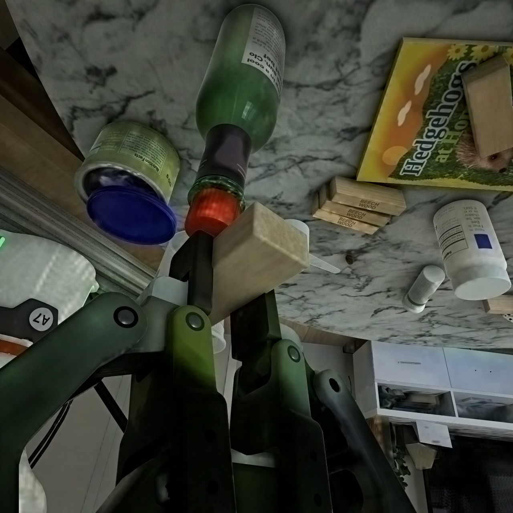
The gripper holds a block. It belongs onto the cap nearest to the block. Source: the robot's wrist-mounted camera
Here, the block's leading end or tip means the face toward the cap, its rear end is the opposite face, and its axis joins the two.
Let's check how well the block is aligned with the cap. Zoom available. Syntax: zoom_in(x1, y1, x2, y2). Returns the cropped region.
zoom_in(110, 130, 380, 400)
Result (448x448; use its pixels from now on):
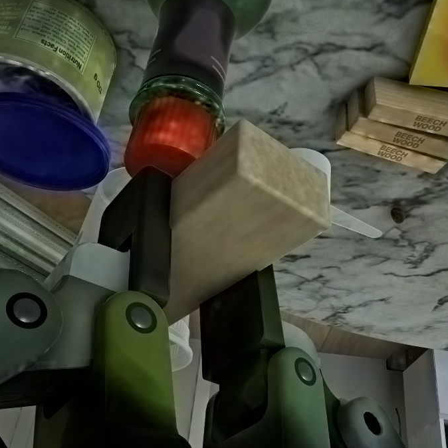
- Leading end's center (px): [185, 225]
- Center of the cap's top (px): [165, 171]
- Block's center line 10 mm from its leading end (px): [181, 258]
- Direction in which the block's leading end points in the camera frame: [0.03, -0.78, 0.63]
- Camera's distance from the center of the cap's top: 14.8 cm
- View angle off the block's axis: 53°
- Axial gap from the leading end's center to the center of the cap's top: 15.8 mm
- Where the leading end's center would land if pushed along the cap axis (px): [194, 175]
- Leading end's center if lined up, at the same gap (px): [154, 221]
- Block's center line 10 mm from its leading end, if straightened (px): [179, 260]
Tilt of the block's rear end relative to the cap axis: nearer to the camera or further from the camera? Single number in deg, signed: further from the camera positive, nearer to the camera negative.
-6
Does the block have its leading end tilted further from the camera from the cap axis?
Yes
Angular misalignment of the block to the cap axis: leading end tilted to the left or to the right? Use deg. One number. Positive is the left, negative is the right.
2
